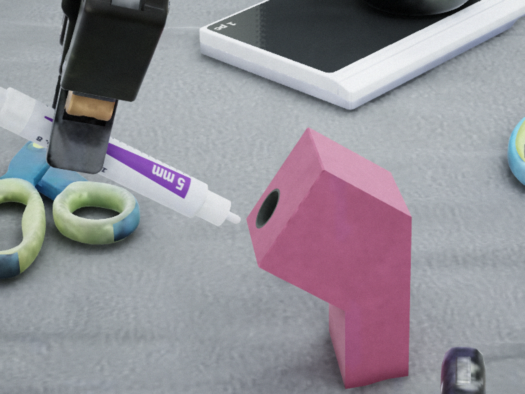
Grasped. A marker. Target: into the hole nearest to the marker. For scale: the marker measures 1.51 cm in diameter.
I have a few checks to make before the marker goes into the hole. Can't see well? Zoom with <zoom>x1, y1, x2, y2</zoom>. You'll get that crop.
<zoom>110, 110, 320, 320</zoom>
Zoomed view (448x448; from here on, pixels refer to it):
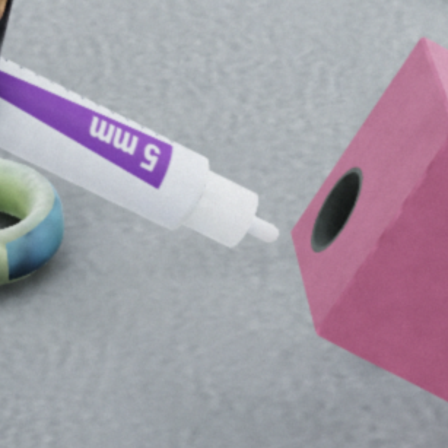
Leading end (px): (277, 237)
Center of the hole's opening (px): (336, 209)
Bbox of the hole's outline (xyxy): [314, 172, 359, 247]
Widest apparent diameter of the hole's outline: 84 px
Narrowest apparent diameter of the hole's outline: 27 px
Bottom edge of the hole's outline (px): (317, 246)
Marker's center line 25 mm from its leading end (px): (163, 181)
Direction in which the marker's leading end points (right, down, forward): [0.84, 0.42, 0.33]
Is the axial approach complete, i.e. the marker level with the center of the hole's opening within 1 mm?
No
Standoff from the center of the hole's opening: 8.0 mm
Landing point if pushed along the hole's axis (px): (312, 255)
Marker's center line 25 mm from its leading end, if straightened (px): (164, 178)
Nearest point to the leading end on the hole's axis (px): (301, 191)
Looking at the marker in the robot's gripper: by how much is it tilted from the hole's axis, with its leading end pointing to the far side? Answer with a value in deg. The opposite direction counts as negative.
1
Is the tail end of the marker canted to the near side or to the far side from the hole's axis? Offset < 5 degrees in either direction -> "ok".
ok
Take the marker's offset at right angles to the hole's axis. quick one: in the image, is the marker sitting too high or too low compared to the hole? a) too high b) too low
b
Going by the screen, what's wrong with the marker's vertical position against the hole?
It's low
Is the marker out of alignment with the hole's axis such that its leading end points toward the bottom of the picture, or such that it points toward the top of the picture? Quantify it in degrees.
Up, 1 degree
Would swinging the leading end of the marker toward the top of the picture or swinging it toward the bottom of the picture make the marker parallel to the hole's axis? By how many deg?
Down, 1 degree
